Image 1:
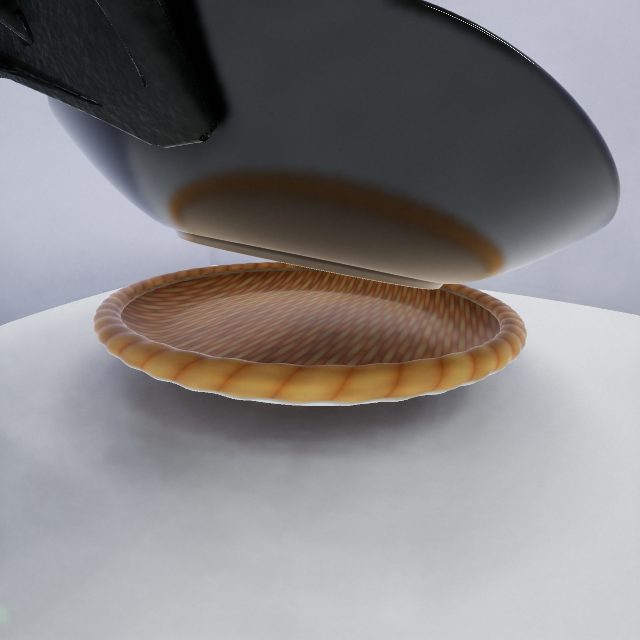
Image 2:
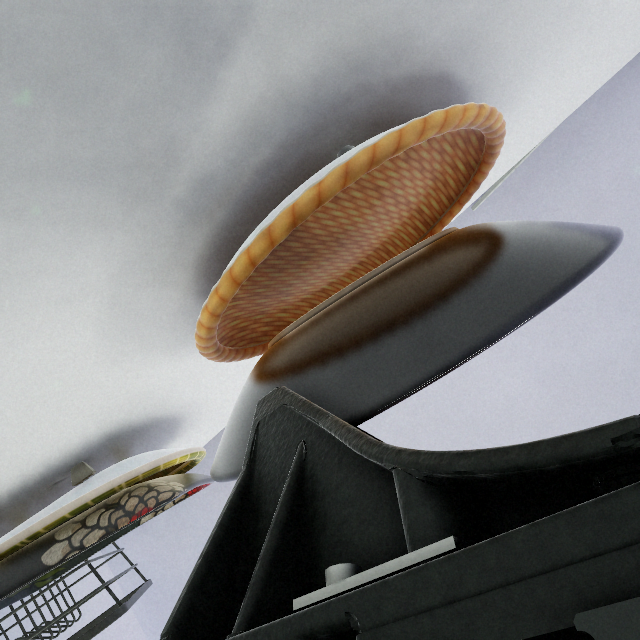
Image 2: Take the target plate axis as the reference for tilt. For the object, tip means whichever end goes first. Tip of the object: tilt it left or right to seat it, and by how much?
Left by 5°

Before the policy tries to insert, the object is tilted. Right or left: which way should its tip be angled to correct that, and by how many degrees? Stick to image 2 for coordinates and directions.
Left, 5 degrees

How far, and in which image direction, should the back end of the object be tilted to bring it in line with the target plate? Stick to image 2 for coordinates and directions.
5° to the right

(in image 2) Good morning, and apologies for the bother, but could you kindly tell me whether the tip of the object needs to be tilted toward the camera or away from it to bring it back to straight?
Away

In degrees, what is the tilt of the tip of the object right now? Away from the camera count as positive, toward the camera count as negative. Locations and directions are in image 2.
-8°

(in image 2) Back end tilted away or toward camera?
away

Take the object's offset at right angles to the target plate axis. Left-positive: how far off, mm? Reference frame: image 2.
7.2 mm

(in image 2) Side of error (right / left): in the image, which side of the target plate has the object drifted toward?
Left

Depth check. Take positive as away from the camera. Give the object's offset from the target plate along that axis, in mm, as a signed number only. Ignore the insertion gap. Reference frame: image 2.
-10.4

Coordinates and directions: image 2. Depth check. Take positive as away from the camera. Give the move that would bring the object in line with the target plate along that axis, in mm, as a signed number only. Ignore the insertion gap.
+10.4

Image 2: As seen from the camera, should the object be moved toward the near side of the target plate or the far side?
far
